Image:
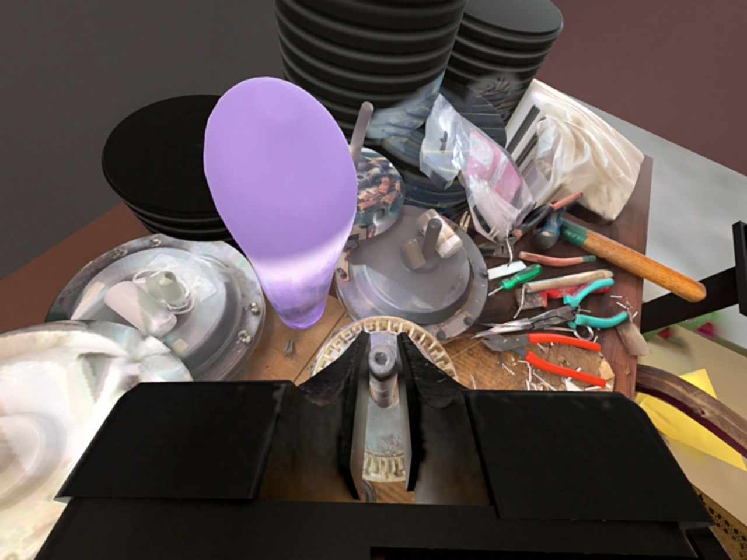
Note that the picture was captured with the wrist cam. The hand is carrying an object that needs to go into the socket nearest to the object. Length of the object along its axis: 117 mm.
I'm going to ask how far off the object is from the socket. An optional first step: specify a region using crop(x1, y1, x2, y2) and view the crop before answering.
crop(310, 330, 430, 450)
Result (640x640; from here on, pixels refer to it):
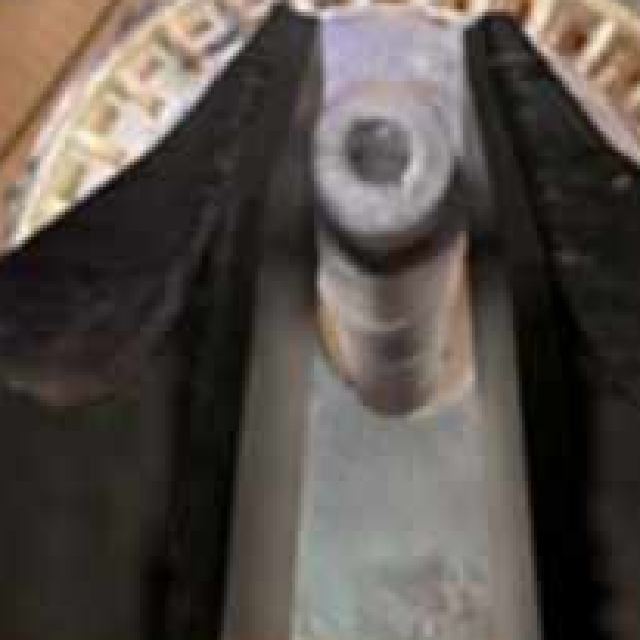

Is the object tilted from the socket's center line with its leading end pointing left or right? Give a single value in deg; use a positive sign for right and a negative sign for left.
10

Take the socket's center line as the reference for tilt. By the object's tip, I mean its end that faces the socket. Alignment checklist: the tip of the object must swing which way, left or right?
left

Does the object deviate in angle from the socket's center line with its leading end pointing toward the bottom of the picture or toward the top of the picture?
Down

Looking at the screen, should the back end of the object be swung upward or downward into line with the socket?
downward

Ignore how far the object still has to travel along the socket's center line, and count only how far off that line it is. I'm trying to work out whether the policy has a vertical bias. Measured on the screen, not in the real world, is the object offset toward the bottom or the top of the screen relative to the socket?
Bottom

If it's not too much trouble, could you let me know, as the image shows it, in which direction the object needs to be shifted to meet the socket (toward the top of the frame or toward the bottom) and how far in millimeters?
Toward the top of the frame, 8.1 mm

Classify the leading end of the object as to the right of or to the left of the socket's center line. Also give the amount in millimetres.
3.2 mm left

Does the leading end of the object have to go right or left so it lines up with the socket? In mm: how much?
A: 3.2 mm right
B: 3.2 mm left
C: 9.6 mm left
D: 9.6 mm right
A
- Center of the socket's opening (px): (409,313)
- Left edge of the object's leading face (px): (347,367)
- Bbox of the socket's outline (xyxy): [321, 220, 496, 410]
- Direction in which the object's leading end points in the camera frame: [0.04, 0.51, 0.86]

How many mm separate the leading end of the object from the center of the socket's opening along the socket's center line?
Can't tell exactly when looking along the axis: about 0 to 26 mm. A side view would settle it.
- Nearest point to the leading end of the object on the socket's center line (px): (414,309)
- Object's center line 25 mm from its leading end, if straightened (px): (425,348)
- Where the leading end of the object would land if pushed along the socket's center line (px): (389,369)
